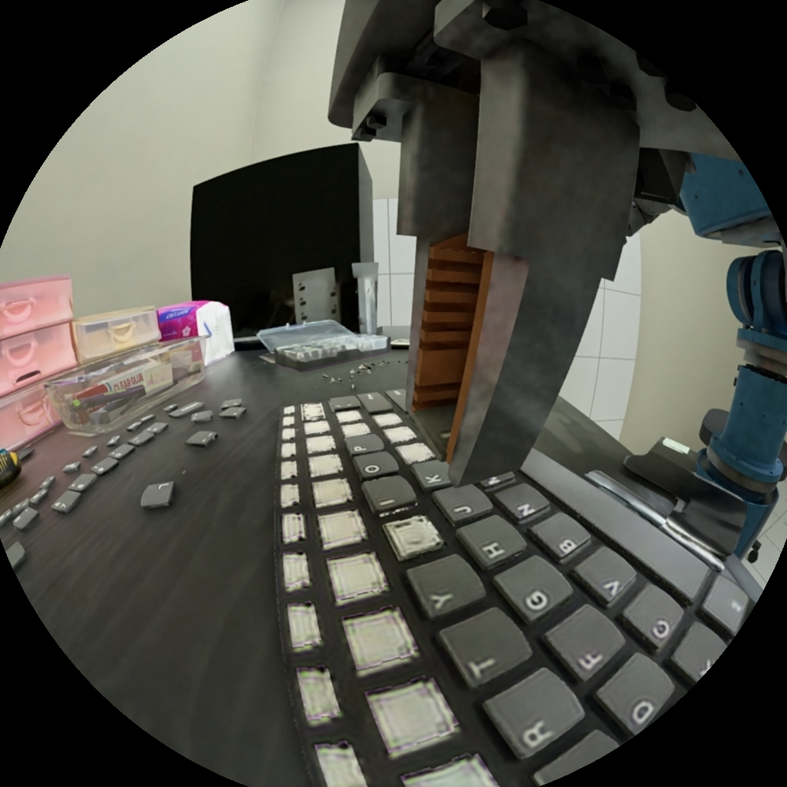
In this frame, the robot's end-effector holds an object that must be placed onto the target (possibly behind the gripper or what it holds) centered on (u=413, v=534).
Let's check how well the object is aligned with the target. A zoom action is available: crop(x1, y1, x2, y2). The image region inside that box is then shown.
crop(300, 370, 540, 610)
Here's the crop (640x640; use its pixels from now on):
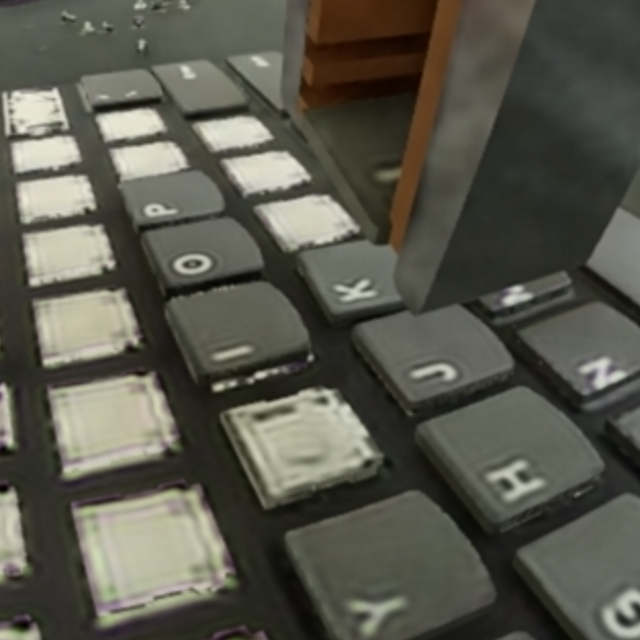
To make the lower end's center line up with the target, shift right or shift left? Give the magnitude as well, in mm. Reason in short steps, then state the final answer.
Lower end at [417, 163], target at [301, 438]
Gap along the axis ≈ 33.0 mm
Pushed straight on, it lands at [390, 446]
Its miss has a component of 89.9 px right
Scale that way ≈ 9.61 px/mm
Offset = 89.9 / 9.61 = 9.4 mm
=> Left, 9.4 mm
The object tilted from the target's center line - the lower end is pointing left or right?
Left
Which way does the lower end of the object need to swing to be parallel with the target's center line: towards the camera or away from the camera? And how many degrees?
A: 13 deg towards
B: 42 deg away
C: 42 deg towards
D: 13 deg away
A
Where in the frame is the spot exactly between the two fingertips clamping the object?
[422, 168]
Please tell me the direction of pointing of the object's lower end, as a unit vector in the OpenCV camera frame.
[-0.05, 0.84, 0.54]
